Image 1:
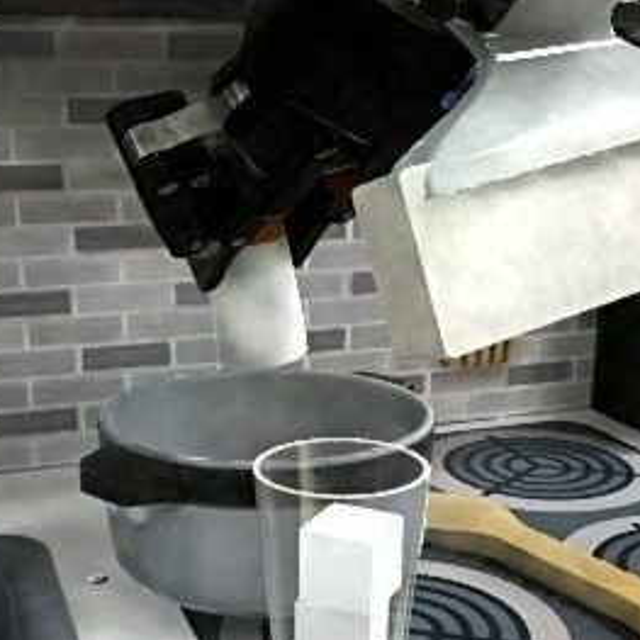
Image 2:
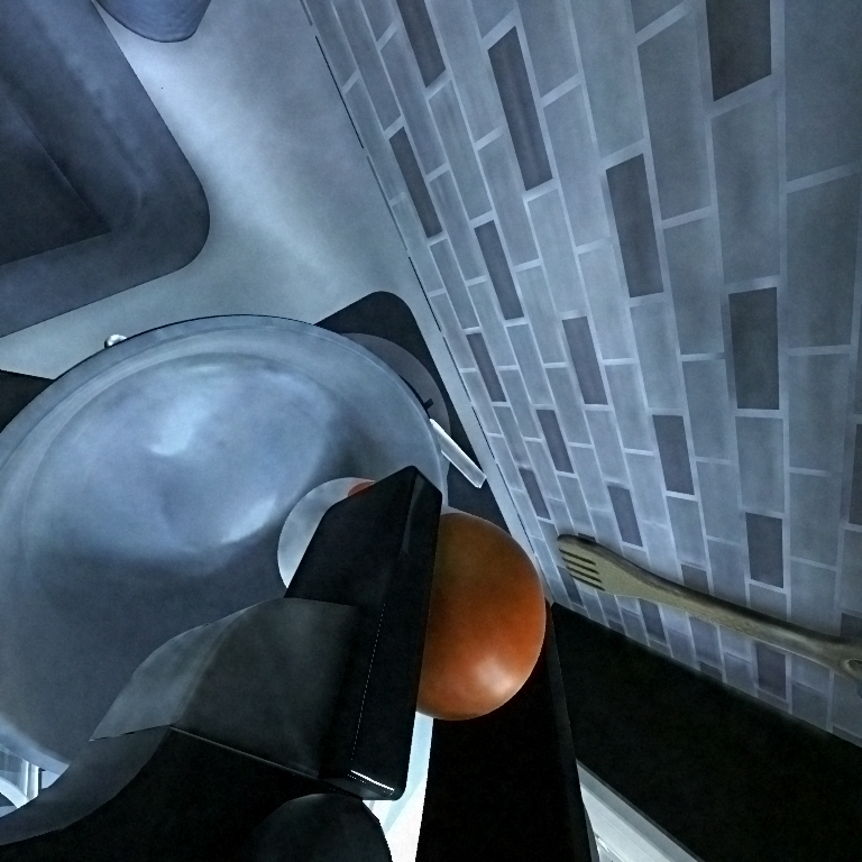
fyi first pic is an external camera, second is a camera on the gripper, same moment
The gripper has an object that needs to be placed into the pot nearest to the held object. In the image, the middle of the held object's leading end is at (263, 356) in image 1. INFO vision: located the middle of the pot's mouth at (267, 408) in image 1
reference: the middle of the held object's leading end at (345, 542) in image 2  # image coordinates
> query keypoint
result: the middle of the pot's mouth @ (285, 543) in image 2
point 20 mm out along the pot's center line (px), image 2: (314, 569)
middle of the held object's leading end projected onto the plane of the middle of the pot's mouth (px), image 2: (317, 524)
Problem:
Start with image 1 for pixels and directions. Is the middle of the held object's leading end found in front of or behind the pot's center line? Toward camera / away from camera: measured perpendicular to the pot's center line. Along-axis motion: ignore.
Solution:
behind
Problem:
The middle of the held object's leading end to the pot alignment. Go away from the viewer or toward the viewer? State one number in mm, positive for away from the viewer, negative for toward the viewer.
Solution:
-10
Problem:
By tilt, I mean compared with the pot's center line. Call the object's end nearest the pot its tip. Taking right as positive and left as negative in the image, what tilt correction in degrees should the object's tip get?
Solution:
-7°
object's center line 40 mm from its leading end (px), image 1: (248, 253)
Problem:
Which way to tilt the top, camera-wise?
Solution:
Away from the camera.
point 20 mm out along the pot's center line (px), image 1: (266, 356)
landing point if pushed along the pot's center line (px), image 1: (263, 401)
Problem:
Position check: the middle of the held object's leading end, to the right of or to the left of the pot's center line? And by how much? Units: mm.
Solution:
left, 1 mm
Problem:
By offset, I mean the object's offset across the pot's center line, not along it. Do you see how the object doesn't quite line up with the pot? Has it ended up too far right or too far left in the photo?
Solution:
It's ended up too far left.
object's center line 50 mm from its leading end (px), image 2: (466, 614)
